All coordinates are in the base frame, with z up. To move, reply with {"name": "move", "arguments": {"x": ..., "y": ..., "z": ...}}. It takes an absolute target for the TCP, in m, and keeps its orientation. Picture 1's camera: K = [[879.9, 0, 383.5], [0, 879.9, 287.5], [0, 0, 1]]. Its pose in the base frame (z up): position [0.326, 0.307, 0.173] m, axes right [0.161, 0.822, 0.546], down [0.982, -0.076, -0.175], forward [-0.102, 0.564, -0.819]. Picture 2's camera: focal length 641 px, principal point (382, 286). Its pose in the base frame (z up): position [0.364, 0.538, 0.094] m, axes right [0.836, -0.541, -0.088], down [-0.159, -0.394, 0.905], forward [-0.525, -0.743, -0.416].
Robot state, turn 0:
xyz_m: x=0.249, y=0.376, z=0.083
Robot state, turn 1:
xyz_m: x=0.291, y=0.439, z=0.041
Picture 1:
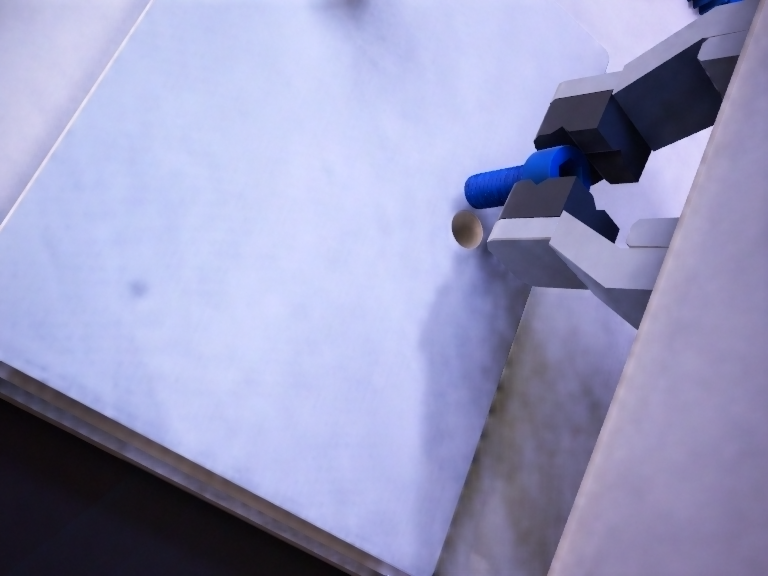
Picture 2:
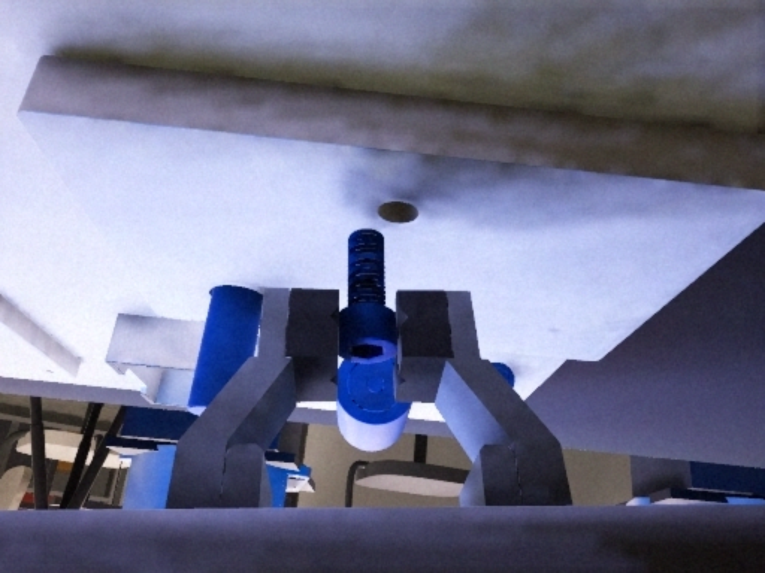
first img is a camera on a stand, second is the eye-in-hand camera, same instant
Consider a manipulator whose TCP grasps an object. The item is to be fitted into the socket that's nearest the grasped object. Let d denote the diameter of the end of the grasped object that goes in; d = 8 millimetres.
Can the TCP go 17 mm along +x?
{"name": "move", "arguments": {"x": 0.308, "y": 0.439, "z": 0.041}}
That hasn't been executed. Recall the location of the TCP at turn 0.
x=0.249, y=0.376, z=0.083
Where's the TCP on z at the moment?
0.041
